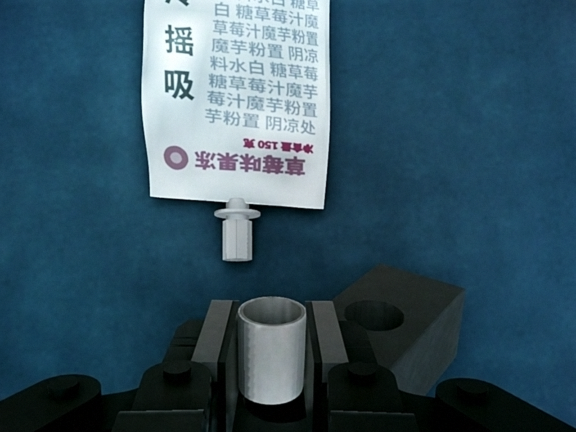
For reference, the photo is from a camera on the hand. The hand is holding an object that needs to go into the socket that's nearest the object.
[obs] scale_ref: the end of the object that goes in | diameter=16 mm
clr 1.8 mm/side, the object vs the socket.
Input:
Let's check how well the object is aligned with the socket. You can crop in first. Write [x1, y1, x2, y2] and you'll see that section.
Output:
[180, 252, 360, 432]
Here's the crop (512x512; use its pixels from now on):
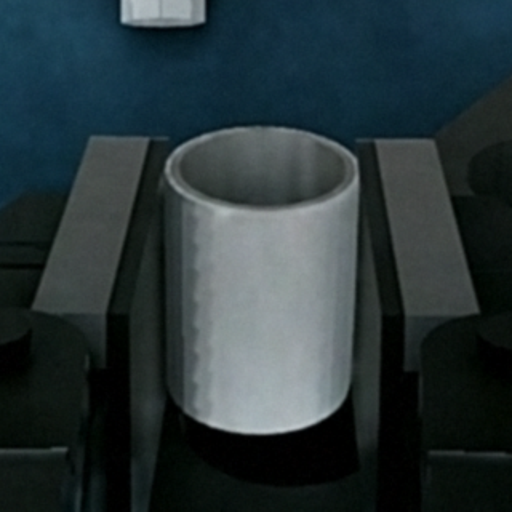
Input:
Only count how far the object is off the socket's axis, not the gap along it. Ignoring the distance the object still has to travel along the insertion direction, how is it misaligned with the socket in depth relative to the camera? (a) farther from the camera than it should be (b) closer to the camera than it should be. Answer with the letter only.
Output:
b
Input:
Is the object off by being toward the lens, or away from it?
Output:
Toward the lens, 8.4 mm.
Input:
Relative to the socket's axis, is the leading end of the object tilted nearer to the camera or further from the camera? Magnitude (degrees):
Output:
nearer, 4°
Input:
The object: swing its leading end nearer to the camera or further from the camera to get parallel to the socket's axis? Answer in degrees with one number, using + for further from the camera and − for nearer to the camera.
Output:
+4
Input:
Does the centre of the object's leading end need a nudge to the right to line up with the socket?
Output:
yes
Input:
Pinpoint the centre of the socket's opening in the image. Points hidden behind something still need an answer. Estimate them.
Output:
[287, 414]
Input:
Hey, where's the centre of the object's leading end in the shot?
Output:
[258, 383]
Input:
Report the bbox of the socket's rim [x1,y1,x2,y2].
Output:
[179, 350, 393, 486]
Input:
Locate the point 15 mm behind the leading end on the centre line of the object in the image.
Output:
[261, 226]
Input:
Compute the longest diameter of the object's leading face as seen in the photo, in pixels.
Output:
182 px
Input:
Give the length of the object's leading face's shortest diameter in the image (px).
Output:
101 px
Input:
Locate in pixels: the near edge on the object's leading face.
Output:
[256, 436]
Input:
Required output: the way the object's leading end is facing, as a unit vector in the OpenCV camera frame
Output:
[-0.03, 0.95, 0.30]
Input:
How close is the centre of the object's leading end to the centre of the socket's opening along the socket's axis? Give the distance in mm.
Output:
9.6 mm
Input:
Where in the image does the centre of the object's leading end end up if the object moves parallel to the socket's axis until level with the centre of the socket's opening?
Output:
[256, 474]
